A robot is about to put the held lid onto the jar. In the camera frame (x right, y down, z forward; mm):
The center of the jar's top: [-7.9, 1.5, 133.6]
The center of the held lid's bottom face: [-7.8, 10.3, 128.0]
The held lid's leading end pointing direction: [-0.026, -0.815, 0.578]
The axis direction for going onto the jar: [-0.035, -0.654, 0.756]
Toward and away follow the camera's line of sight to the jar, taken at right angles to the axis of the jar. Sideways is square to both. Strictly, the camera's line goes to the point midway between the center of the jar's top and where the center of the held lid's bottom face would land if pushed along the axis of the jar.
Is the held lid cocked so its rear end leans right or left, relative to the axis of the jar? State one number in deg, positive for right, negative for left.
0
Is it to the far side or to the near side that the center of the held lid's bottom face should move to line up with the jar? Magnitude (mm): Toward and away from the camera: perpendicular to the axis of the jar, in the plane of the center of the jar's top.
near side, 3.0 mm
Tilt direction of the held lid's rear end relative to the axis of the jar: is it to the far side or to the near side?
far side
